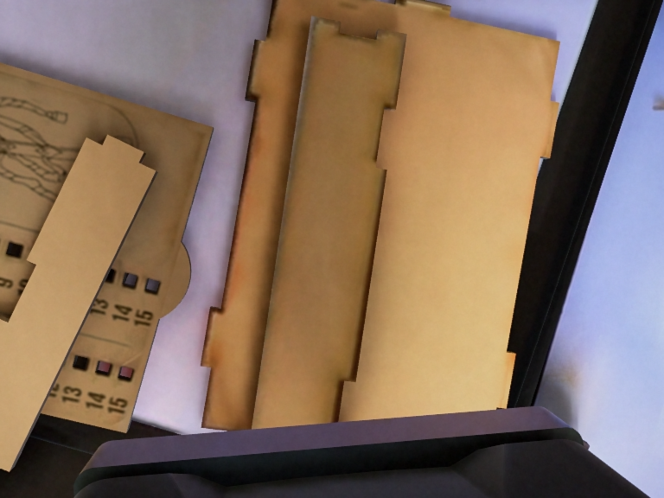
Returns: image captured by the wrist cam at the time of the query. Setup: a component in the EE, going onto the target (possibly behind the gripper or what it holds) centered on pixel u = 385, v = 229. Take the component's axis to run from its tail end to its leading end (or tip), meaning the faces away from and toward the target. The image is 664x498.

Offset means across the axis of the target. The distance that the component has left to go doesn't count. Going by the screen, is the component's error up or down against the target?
The error is down on the screen.
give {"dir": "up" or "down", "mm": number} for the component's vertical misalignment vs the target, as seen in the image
{"dir": "down", "mm": 12.2}
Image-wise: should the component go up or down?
Up
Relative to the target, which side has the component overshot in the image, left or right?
Left
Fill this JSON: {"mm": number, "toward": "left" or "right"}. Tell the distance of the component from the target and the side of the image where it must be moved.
{"mm": 18.6, "toward": "right"}
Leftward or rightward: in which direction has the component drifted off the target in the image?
Leftward
